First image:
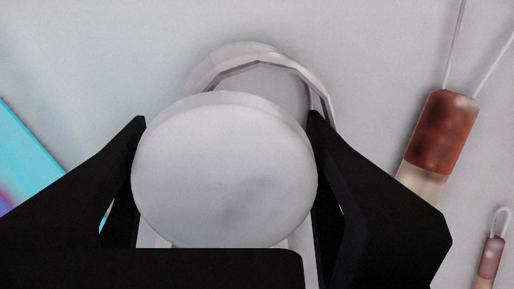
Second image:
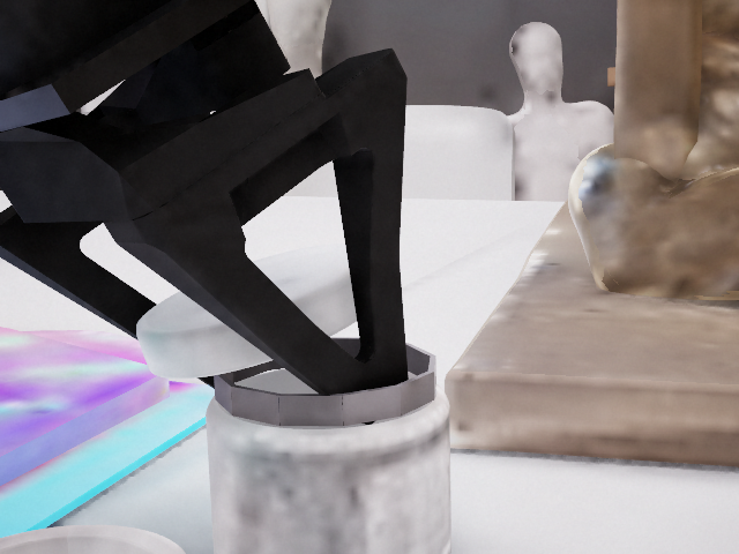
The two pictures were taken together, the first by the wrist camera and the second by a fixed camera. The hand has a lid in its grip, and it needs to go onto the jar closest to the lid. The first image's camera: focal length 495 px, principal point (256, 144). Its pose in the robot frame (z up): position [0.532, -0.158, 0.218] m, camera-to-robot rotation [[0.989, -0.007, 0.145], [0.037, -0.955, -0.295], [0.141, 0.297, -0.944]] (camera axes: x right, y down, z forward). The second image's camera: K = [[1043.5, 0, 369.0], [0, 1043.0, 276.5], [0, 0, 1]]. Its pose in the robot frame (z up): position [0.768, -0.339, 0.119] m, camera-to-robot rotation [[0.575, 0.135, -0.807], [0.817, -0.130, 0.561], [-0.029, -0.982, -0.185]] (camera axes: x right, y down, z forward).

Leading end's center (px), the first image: (225, 171)
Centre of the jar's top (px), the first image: (262, 139)
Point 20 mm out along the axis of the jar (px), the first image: (272, 157)
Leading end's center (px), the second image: (266, 325)
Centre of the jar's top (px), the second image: (326, 363)
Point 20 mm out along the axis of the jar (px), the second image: (323, 283)
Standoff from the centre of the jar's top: 8 mm
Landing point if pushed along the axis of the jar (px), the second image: (267, 358)
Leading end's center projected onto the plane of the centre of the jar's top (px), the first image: (223, 162)

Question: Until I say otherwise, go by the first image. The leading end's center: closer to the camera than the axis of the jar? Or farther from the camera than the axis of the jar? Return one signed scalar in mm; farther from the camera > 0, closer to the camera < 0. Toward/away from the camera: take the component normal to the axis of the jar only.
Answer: 3

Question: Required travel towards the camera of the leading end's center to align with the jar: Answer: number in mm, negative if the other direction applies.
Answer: 3

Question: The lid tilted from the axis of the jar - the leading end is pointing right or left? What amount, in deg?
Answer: Right, 10°

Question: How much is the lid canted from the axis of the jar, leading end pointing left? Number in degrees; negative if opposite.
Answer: -10

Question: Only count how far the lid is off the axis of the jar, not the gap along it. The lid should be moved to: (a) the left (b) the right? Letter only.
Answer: b

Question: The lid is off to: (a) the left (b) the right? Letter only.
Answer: a

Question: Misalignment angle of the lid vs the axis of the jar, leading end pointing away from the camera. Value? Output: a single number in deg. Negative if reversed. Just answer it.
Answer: -12

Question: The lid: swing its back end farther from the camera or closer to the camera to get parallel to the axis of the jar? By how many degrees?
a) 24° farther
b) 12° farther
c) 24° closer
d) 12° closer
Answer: d

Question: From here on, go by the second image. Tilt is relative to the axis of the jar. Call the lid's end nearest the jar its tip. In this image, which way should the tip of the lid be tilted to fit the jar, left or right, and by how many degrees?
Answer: Left, 15 degrees
